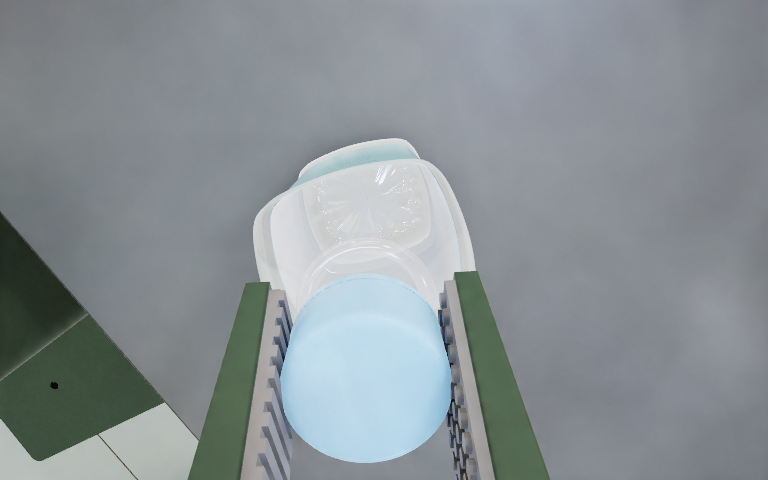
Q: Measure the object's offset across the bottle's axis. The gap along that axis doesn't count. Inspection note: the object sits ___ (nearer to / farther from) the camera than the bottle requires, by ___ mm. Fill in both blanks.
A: Farther from, 2.3 mm
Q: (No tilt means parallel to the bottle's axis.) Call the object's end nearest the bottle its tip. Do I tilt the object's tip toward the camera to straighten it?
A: No.
